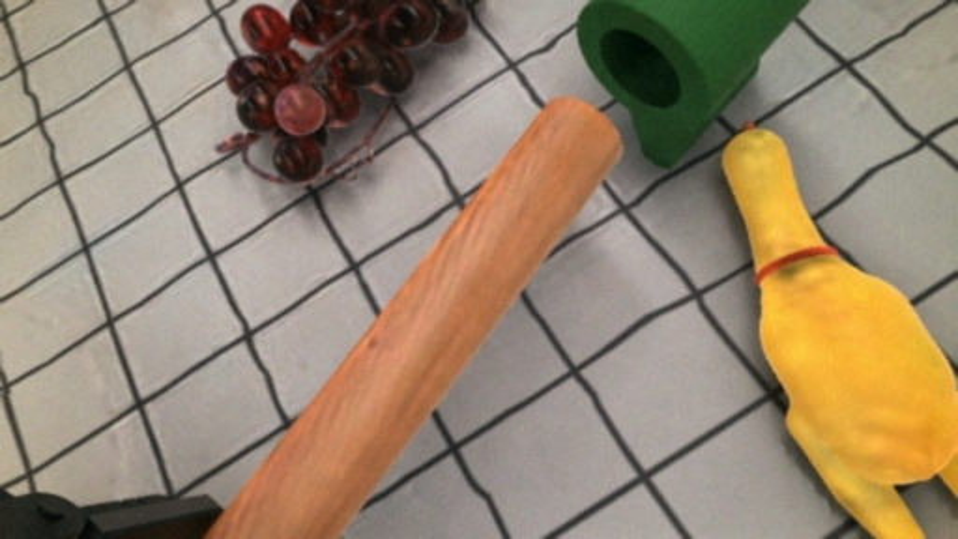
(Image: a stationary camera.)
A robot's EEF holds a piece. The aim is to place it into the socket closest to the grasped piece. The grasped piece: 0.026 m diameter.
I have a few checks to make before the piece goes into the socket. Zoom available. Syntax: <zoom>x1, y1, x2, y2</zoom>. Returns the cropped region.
<zoom>400, 10, 850, 460</zoom>
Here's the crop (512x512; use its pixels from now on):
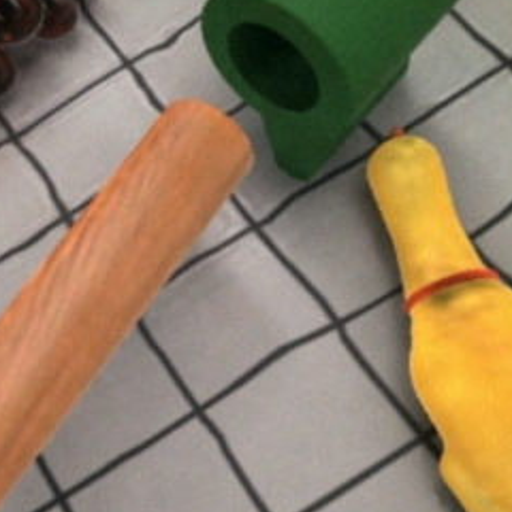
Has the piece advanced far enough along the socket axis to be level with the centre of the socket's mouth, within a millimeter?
No
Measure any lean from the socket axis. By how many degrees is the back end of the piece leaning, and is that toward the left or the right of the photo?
5°, toward the right.
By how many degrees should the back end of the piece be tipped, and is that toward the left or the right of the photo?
5°, toward the left.
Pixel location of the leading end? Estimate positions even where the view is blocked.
x=210, y=135
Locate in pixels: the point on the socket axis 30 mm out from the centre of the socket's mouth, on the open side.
x=196, y=150
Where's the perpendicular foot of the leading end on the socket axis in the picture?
x=210, y=135
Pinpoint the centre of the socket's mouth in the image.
x=271, y=68
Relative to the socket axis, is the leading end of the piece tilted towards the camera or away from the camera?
Away
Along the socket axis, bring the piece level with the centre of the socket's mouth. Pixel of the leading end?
x=272, y=68
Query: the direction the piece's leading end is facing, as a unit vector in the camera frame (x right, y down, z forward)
[0.59, -0.77, 0.26]
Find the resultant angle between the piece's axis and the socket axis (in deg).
9
